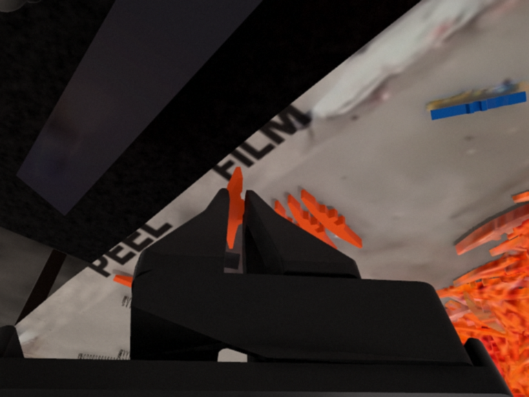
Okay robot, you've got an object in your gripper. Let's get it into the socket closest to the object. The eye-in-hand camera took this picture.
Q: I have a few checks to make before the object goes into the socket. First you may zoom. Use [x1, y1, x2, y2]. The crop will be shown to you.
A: [160, 170, 290, 300]
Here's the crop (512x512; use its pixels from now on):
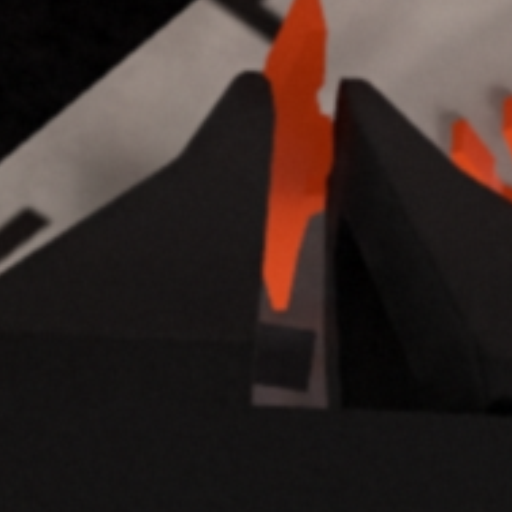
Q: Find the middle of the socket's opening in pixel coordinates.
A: (262, 353)
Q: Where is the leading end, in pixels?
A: (275, 289)
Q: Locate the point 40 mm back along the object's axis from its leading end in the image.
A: (311, 63)
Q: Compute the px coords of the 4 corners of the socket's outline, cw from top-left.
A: (217, 315), (316, 331), (307, 392), (205, 376)
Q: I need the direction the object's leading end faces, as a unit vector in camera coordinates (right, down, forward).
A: [-0.15, 0.62, 0.77]
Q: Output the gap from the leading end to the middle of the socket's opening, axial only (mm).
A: 16 mm
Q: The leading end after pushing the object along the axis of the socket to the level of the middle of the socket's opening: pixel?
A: (262, 367)
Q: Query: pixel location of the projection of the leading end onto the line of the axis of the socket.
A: (274, 274)
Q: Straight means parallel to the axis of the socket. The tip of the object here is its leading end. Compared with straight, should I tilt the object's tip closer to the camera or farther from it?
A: Closer to the camera.
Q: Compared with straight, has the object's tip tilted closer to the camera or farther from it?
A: Farther from the camera.
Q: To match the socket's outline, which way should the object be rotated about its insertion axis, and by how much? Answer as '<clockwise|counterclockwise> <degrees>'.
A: clockwise 17
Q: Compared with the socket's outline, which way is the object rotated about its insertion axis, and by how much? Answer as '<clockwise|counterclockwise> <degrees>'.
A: counterclockwise 17
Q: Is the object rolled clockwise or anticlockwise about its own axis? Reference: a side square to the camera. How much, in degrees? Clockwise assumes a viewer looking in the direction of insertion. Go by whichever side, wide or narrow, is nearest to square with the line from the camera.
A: Anticlockwise, 16°
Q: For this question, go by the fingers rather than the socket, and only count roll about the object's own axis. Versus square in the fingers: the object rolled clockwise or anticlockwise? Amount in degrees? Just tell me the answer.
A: Anticlockwise, 10°
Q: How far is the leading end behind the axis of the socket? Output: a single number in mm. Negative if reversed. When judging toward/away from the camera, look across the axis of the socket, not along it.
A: -2
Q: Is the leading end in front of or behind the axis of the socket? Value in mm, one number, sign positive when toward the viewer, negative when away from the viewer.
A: 2
